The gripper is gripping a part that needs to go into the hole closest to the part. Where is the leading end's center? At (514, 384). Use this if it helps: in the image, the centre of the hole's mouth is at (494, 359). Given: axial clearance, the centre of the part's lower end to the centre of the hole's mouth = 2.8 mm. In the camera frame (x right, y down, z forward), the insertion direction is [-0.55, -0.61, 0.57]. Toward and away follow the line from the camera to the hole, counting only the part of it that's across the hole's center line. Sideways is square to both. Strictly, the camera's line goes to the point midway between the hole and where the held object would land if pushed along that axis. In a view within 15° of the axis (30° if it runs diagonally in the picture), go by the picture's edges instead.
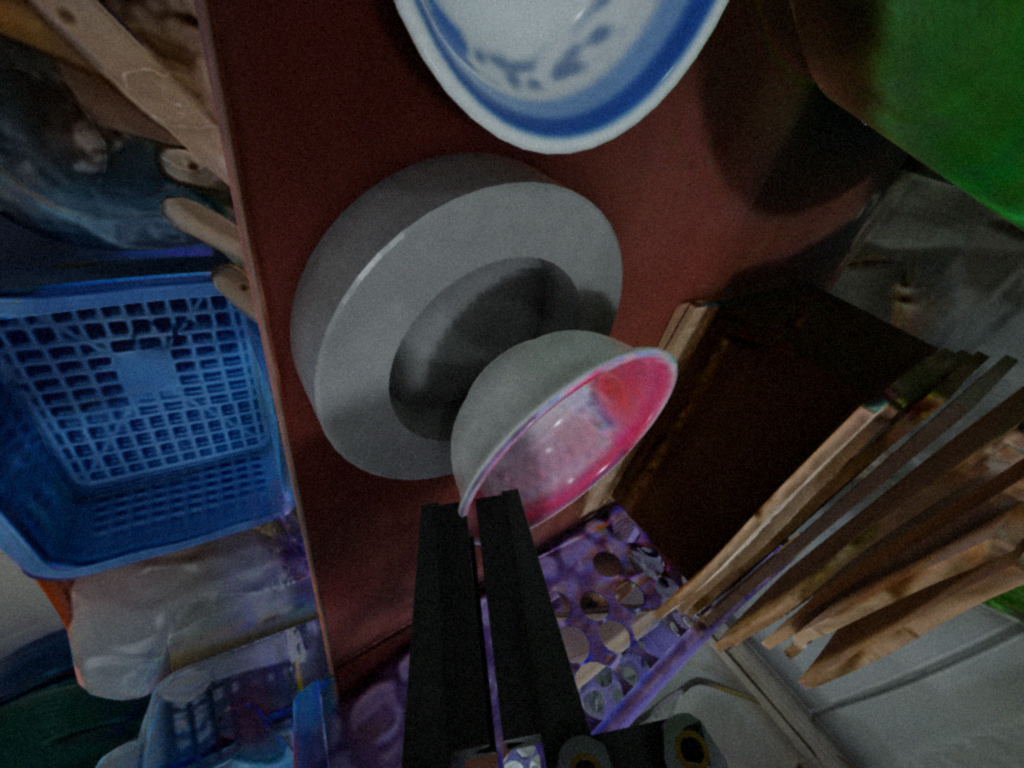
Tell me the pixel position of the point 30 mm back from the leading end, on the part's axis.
(566, 444)

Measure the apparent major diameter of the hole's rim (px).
222 px

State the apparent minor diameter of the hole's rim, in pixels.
142 px

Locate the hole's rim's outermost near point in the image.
(436, 295)

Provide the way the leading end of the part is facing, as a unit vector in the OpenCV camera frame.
[-0.57, -0.65, 0.50]

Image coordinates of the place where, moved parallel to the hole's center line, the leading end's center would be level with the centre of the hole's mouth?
(509, 379)

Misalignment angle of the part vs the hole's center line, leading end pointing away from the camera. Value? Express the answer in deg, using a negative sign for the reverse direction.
-5.0

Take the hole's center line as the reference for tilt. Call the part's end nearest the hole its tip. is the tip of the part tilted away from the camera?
no

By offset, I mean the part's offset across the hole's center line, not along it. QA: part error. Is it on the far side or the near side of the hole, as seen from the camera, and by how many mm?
Far side, 15 mm

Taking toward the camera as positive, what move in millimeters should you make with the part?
15 mm
